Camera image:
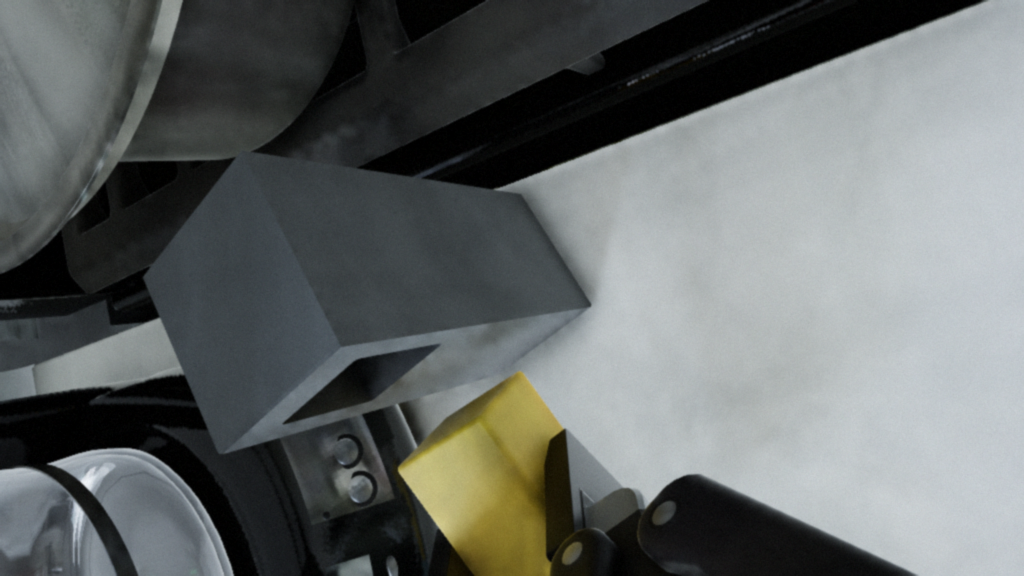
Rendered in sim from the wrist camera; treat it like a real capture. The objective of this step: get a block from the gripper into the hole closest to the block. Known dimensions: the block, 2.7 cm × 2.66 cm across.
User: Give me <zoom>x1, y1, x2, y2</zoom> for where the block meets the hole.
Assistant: <zoom>130, 106, 600, 576</zoom>
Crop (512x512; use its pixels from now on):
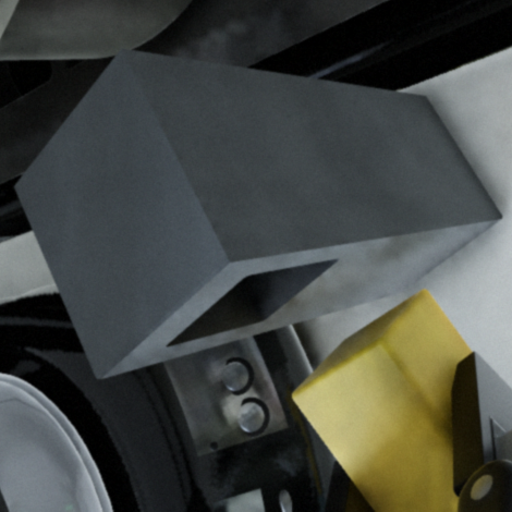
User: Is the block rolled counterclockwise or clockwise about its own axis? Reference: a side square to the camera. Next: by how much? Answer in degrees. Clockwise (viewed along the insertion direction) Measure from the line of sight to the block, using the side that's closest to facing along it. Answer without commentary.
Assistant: 34.5° counterclockwise
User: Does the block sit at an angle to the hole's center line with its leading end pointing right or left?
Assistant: left
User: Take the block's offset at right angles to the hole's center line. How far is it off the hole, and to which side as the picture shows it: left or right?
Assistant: 15 mm to the right
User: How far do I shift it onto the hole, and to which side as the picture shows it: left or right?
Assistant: 15 mm to the left
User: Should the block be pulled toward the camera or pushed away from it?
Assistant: pulled
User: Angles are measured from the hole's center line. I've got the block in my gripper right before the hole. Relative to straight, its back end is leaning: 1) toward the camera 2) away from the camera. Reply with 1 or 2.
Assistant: 2
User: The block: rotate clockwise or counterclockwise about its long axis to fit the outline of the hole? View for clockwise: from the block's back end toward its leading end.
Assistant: counterclockwise
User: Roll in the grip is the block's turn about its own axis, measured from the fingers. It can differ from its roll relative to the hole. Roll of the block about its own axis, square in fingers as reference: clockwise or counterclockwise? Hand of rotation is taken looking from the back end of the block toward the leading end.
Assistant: counterclockwise
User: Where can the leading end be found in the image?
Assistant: (360, 338)
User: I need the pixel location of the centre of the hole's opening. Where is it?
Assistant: (256, 301)
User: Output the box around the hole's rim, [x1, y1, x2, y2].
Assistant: [163, 257, 341, 348]
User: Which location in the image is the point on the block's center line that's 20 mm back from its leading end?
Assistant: (415, 414)
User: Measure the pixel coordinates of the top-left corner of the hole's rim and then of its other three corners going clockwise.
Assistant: (163, 348), (246, 275), (341, 257), (263, 321)
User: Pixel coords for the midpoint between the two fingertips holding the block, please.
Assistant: (437, 440)
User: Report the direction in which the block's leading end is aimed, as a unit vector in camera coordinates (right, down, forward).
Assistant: [-0.59, -0.81, -0.01]
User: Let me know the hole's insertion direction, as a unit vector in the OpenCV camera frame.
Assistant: [-0.50, -0.83, 0.26]
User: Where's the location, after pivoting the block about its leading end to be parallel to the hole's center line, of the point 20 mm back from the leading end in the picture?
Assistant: (406, 423)
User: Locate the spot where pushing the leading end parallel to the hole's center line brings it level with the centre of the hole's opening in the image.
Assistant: (326, 276)
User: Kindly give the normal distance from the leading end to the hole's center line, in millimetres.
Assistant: 18
